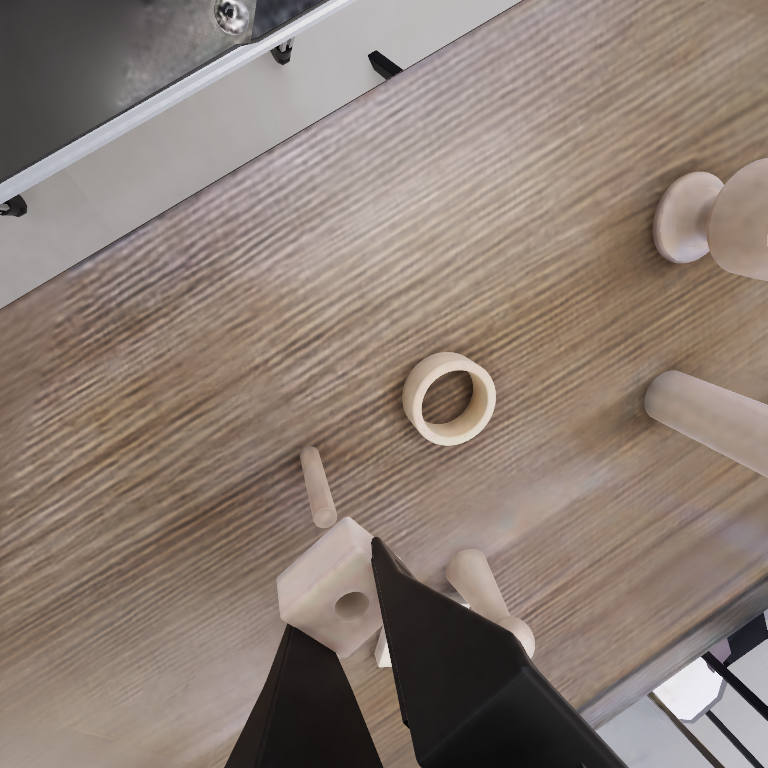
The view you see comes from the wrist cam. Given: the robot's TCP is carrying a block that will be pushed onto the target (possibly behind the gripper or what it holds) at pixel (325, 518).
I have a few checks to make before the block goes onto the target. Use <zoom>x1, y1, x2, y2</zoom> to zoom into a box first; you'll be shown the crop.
<zoom>240, 450, 450, 660</zoom>
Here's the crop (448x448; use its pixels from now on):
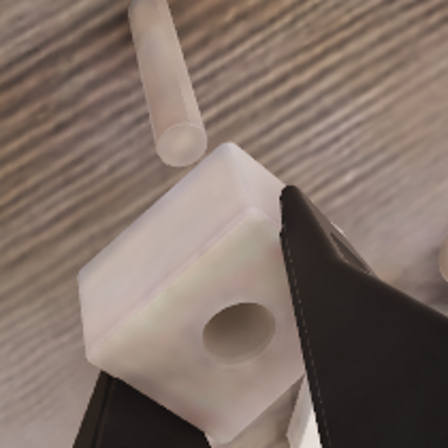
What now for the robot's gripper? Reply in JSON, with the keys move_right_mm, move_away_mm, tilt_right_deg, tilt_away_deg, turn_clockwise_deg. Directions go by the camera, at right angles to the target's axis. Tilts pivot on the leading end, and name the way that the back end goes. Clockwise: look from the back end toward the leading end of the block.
{"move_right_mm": -0.7, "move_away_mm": -3.4, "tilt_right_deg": -1, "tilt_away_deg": -1, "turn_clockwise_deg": 0}
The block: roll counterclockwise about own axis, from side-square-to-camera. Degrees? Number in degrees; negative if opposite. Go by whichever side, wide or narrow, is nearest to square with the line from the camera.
29
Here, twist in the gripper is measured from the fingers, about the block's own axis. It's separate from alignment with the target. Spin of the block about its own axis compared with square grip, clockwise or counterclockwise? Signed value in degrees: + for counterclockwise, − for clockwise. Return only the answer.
1
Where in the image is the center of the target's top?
(182, 146)
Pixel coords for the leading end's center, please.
(214, 253)
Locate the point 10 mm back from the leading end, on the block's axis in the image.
(229, 303)
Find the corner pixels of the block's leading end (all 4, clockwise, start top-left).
(72, 275), (226, 134), (346, 233), (204, 362)
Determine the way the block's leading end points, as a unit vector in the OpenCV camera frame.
[-0.29, -0.33, 0.90]
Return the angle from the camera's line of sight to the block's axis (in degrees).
43
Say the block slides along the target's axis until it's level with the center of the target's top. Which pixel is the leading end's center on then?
(190, 161)
